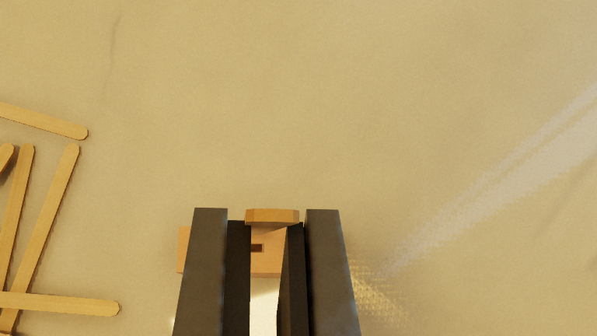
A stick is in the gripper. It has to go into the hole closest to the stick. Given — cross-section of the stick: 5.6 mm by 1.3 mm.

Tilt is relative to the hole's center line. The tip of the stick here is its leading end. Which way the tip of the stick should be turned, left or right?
It should be turned to the right.

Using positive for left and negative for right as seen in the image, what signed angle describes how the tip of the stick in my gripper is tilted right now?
8°

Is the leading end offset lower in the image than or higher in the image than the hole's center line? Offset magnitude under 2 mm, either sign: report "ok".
higher

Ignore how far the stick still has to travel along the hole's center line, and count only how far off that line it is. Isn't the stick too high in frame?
Yes

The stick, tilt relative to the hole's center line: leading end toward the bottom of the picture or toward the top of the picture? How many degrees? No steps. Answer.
up, 6°

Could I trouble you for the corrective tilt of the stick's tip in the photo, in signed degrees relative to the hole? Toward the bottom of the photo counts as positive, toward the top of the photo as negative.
+6°
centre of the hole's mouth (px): (251, 247)
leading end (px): (251, 233)
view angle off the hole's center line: 9°
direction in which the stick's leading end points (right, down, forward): [-0.09, 0.11, 0.99]

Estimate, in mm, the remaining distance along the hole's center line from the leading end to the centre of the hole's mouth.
Unclear when looking along the axis: probably 0 to 19 mm. A side view would help.
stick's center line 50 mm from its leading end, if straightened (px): (226, 207)
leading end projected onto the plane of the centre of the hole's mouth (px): (251, 233)
